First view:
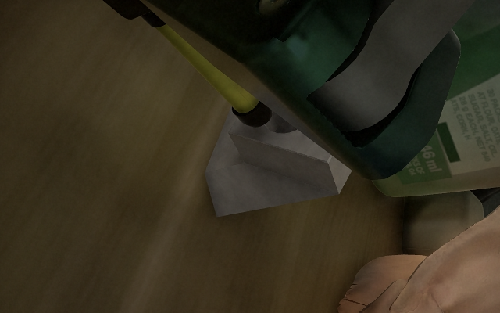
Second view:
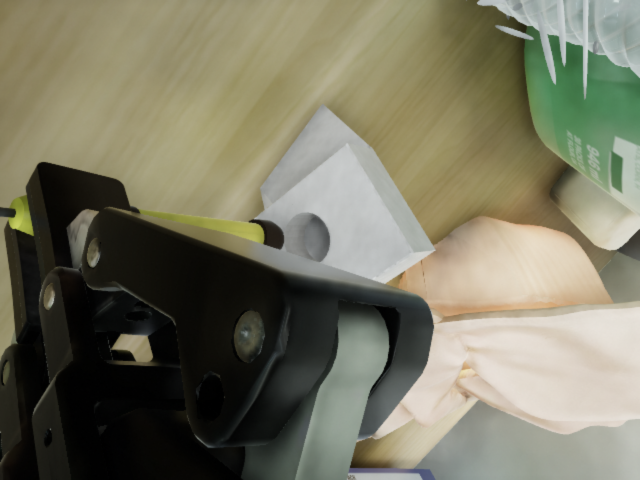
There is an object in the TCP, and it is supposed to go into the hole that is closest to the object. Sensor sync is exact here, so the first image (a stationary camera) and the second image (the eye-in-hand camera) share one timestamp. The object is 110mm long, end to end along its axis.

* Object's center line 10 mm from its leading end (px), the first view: (246, 98)
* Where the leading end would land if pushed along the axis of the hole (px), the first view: (264, 126)
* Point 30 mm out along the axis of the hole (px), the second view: (254, 241)
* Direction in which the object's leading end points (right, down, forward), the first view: [0.47, 0.57, 0.68]
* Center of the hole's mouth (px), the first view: (287, 113)
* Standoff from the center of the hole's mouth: 5.8 mm
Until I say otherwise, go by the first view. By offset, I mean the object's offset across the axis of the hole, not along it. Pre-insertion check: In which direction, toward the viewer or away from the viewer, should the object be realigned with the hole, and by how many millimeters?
Away from the viewer, 1.5 mm
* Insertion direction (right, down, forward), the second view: [0.49, -0.03, 0.87]
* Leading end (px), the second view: (273, 239)
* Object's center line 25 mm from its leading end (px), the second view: (218, 230)
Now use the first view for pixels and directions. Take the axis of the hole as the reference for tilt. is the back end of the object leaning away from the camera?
yes
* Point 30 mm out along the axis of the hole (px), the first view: (263, 55)
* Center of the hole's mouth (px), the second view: (306, 239)
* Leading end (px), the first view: (259, 116)
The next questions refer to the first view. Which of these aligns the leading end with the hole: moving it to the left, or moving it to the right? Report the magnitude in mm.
9.6 mm right
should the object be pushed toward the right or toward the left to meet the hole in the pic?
toward the right
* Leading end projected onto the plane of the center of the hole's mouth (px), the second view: (282, 238)
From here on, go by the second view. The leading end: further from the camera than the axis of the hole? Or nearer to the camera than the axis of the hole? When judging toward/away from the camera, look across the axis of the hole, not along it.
Further
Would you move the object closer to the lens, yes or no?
Yes
